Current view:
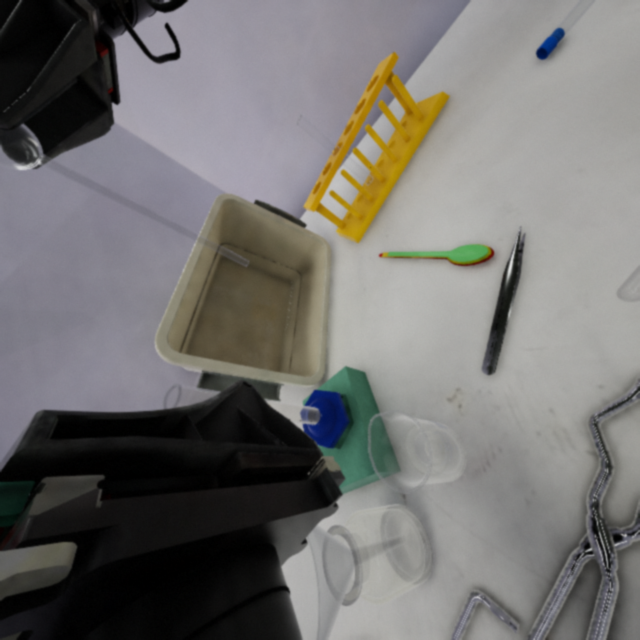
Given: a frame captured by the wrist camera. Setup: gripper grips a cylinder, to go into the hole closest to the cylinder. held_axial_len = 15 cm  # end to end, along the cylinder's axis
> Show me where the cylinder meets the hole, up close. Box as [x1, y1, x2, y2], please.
[60, 250, 420, 610]
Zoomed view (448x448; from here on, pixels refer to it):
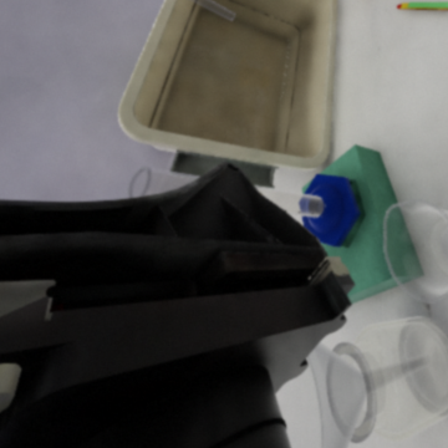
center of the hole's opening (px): (340, 210)
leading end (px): (329, 208)
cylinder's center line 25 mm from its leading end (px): (310, 205)
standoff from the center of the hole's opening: 18.2 mm
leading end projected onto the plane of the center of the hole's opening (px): (345, 210)
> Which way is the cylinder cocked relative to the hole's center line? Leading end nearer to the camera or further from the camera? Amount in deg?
further, 16°
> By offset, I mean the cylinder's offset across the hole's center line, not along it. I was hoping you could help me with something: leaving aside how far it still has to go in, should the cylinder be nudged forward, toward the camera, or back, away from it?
back
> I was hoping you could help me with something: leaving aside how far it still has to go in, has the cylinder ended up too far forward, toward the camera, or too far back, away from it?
forward
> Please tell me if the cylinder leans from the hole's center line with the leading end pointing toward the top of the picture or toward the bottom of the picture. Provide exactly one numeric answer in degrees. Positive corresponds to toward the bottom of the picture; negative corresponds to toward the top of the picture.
0
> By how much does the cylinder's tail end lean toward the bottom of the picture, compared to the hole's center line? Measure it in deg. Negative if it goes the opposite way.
0
